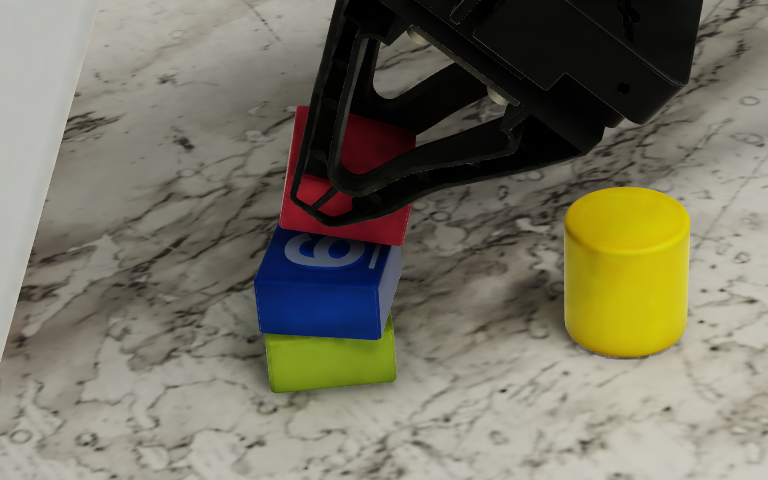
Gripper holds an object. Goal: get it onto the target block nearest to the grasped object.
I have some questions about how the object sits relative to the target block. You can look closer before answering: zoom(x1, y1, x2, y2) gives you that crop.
zoom(180, 70, 480, 370)
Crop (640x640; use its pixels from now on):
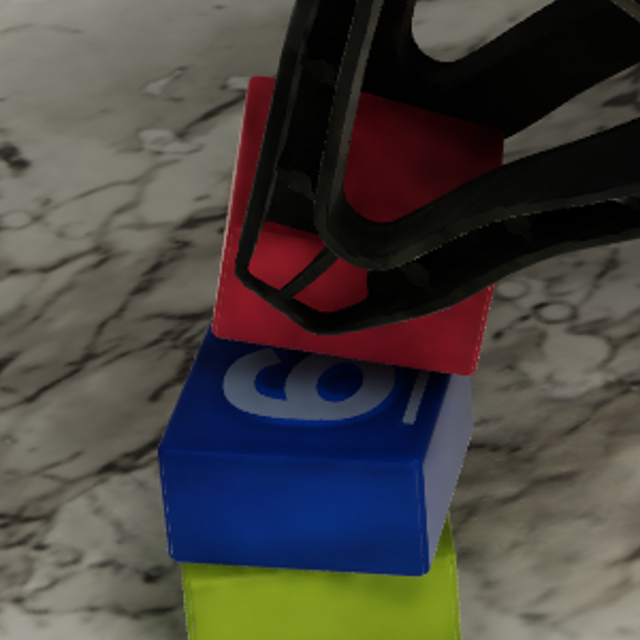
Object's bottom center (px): (350, 278)
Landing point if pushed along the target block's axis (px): (353, 316)
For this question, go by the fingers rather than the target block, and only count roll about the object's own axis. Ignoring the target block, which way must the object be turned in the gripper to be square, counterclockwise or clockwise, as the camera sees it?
It must be turned clockwise in the gripper.
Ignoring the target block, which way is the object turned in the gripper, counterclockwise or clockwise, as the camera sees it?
It's turned counterclockwise in the gripper.
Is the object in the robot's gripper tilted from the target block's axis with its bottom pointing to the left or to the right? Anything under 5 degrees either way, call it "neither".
Left
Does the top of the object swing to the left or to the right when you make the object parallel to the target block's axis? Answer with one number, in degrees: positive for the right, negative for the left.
-12
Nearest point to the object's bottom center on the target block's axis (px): (311, 341)
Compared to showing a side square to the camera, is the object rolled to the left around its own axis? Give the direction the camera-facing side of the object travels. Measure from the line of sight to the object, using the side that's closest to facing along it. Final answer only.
No
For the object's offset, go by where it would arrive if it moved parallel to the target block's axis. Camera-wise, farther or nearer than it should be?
Farther
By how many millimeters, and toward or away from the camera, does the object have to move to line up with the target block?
12.7 mm toward the camera.
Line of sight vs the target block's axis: 57 degrees
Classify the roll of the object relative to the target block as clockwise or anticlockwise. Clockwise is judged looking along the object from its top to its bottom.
Anticlockwise
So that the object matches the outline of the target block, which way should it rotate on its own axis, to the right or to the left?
Left
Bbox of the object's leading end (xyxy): [209, 179, 483, 381]
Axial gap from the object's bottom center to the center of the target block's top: 5.1 mm
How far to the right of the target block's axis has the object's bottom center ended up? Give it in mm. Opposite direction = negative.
+4.9
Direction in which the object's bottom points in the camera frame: [-0.16, 0.78, 0.61]
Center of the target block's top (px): (314, 380)
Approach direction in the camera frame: [0.05, 0.84, 0.54]
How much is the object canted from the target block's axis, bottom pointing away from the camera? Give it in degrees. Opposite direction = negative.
+6
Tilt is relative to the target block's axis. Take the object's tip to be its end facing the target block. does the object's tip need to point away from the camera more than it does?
no
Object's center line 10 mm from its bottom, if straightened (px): (344, 201)
